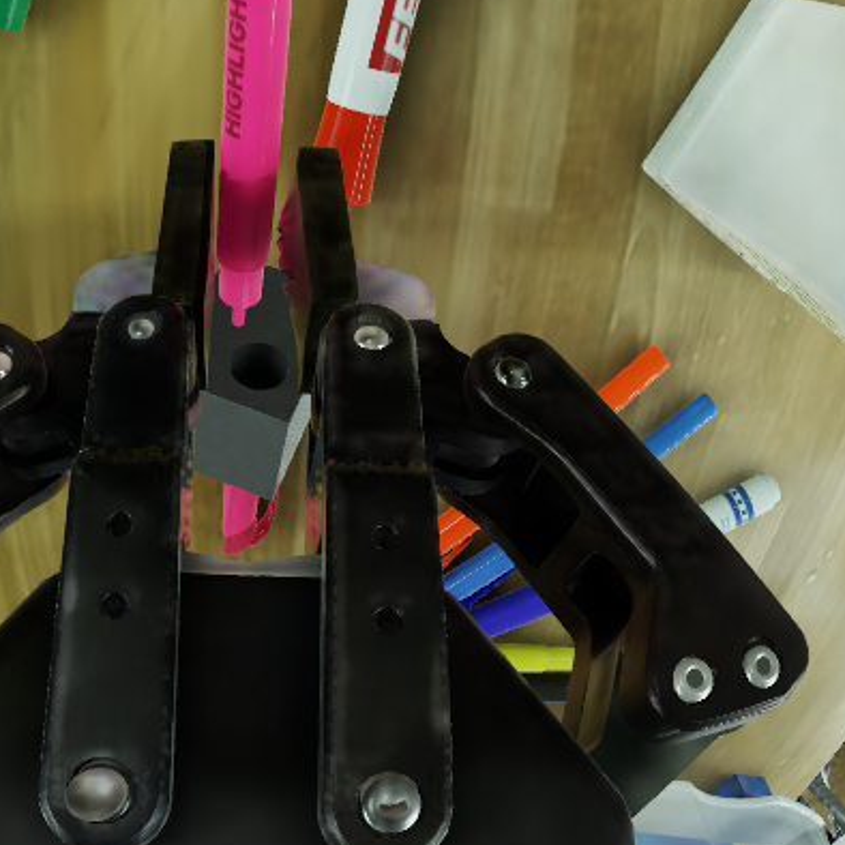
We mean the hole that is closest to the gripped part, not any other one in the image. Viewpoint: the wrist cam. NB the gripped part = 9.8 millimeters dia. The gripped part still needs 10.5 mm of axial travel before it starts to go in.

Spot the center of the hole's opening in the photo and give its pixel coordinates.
(259, 365)

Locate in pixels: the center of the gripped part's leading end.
(238, 324)

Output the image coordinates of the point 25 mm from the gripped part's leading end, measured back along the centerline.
(243, 233)

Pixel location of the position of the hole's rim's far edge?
(261, 342)

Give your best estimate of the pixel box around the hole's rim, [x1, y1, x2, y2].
[229, 342, 288, 389]

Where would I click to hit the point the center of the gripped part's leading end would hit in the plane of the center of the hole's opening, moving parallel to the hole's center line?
(235, 356)

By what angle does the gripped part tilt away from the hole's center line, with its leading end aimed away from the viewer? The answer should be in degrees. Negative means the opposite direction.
0

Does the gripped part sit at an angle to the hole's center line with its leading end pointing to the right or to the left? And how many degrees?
right, 1°

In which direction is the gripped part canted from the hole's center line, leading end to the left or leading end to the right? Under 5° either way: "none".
none

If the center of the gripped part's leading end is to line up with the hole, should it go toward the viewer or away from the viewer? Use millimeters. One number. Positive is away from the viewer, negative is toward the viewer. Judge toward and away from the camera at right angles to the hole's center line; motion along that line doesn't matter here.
-2

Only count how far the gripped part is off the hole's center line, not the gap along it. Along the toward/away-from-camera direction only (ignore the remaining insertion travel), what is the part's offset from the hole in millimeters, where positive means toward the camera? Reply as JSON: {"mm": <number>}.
{"mm": -2}
